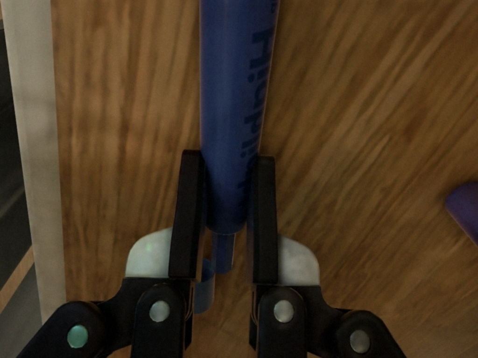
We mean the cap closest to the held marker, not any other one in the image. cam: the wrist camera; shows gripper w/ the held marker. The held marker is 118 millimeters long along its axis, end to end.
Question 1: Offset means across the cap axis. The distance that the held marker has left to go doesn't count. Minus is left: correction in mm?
-9.4 mm
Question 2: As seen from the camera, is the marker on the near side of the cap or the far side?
near
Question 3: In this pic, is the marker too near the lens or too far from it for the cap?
Too near
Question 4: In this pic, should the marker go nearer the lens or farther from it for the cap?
Farther
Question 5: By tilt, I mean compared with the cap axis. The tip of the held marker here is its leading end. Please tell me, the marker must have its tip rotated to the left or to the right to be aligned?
To the left.
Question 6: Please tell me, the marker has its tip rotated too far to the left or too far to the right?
Too far to the right.
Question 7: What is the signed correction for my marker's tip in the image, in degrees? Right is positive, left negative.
-5°
